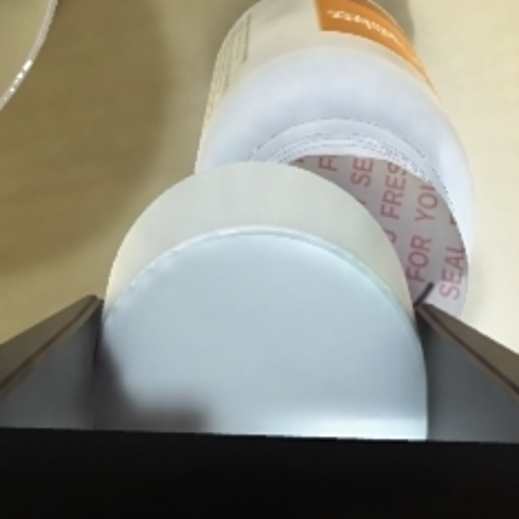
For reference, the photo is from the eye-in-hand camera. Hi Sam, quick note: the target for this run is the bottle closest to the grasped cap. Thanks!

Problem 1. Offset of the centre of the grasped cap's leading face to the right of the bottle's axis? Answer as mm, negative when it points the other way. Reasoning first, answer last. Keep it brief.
Leading end at [257, 314], bottle at [342, 275]
Gap along the axis ≈ 5.5 mm
Pushed straight on, it lands at [257, 293]
Its miss has a component of 85.5 px to the left
Scale that way ≈ 6.62 px/mm
Offset = 85.5 / 6.62 = 12.9 mm
=> -12.9
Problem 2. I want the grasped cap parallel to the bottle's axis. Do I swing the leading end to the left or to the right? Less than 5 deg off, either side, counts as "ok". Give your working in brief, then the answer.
Leading end at [257, 314]
10 mm back along its center line: [258, 363]
If it were straight, that would be at [256, 356]
The difference has a component of 1.5 px to the right
At about 7.4 px/mm, that's 1.5 / 7.4 = 0.2 mm
Its back end leans asin(0.2 / 10) = 1° that way, so its leading end points to the left
=> ok
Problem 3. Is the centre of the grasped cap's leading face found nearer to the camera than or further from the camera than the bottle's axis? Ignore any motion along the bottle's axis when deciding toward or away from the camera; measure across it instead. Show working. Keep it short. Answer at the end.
Leading end at [257, 314], bottle at [342, 275]
Gap along the axis ≈ 5.5 mm
Pushed straight on, it lands at [257, 293]
Its miss has a component of 15.6 px further from the camera
Scale that way ≈ 7.08 px/mm
Offset = 15.6 / 7.08 = 2.2 mm
=> Further
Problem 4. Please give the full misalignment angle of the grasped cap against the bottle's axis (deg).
5
